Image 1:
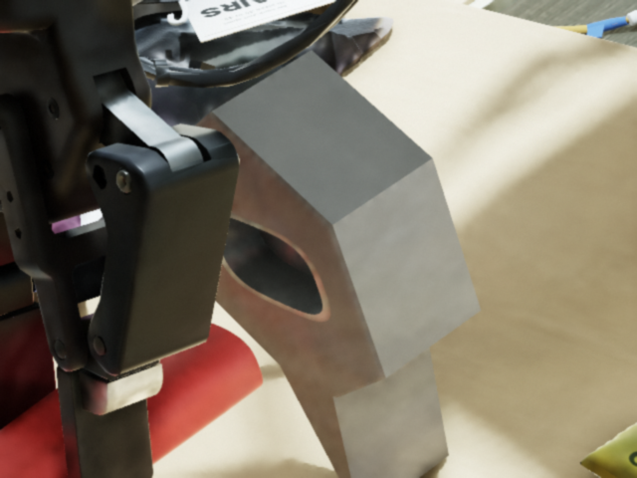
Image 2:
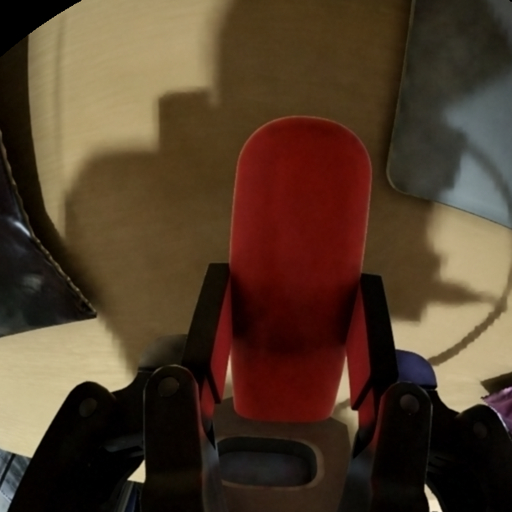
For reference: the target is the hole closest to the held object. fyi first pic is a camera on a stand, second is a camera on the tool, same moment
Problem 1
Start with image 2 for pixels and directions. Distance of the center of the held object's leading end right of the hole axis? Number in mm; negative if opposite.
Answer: 4.2
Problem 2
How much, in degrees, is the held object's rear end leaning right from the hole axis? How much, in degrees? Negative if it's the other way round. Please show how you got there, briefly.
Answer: Leading end at (283, 404)
50 mm back along its center line: (291, 301)
If it were straight, that would be at (303, 301)
The difference has a component of 11.5 px left
At about 3.15 px/mm, that's 11.5 / 3.15 = 3.7 mm
Its rear end leans asin(3.7 / 50) = 4° that way, so its leading end points right
Answer: -4
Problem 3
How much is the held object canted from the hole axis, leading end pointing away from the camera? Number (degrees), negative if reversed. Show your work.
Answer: If it were straight, the held object would be seen about 42° from end-on
It's seen about 41° from end-on
Its rear end leans 42 - 41 = 1° toward the camera, so its leading end points away from the camera
Answer: 1
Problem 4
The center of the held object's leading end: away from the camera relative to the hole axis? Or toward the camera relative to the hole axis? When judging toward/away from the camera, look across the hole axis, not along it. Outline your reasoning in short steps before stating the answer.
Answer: Image 2: leading end at (283, 404), hole at (264, 460)
Image 1: leading end at (213, 347), hole at (266, 264)
Let g be the gap along the axis, d the offset away from image 2's camera, and s the offset to the right in image 2
s ≈ 4.2 mm
In image 2 it looks 25.0 mm out along the axis: 0.51 g + 0.86 d - 0.03 s = 25.0
In image 1 it looks 24.4 mm out along the axis: 0.92 g + 0.24 d + 0.31 s = 24.4
Solving: g = 20.7 mm, d = 16.9 mm
Answer: away
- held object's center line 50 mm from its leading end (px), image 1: (72, 449)
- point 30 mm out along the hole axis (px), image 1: (179, 322)
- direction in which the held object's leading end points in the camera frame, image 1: [0.71, -0.51, 0.48]
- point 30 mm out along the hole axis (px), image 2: (270, 419)
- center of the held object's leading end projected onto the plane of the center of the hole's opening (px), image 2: (278, 432)
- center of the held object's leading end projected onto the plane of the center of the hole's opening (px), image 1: (271, 307)
